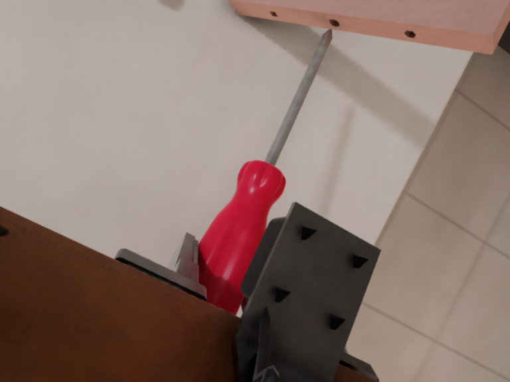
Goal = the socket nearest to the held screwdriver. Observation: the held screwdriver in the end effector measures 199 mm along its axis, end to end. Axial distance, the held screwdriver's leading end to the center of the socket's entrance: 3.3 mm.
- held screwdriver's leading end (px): (330, 29)
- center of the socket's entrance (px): (334, 23)
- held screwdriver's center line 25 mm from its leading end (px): (315, 63)
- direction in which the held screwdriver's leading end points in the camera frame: [0.40, -0.87, 0.30]
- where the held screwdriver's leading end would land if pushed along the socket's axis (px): (333, 24)
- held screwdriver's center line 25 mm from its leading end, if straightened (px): (310, 68)
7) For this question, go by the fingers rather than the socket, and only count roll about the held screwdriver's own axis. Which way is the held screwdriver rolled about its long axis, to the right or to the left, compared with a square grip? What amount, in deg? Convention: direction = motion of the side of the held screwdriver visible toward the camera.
Unclear from this view: somewhere between 8 degrees left and 39 degrees right. I'd look again from closer, or from another side.
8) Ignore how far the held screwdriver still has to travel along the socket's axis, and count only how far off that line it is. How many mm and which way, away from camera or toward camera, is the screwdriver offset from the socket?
2 mm away from the camera.
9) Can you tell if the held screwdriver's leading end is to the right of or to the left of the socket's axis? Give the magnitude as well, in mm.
0 mm
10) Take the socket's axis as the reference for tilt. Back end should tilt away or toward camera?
away
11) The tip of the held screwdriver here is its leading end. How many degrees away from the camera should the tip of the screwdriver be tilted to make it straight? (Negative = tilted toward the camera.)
-15°
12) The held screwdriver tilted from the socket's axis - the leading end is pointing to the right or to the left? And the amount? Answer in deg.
3 degrees left
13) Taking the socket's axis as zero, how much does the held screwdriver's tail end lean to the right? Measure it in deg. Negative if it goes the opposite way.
3
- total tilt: 15 degrees
